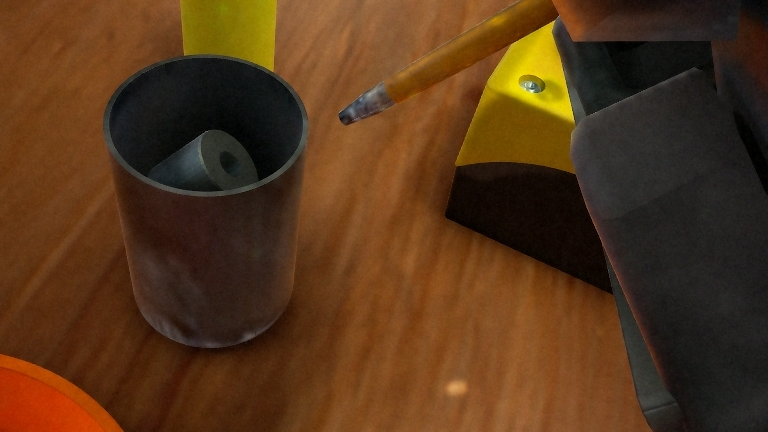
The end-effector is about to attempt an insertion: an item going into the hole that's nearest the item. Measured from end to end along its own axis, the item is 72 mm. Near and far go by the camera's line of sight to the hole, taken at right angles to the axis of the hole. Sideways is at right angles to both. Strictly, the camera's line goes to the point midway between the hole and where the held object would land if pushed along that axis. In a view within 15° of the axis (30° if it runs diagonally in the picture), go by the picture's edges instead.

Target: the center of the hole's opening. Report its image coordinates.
(230, 164)
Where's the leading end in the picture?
(343, 118)
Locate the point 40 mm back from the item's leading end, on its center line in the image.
(510, 24)
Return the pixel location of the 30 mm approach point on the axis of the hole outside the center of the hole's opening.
(329, 100)
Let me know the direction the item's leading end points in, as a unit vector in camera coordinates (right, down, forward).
[-0.80, 0.38, 0.47]
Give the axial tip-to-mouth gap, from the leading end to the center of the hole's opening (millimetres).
32.3 mm
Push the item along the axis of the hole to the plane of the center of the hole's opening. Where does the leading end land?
(234, 187)
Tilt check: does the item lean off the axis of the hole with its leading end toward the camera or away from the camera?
away
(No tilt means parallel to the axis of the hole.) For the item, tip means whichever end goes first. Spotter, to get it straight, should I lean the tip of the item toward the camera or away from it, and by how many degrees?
Toward the camera, 3°
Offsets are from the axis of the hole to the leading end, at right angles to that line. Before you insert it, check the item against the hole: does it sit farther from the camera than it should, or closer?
Closer
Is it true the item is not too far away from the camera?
Yes
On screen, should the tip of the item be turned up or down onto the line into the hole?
down
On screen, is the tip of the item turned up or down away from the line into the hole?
up
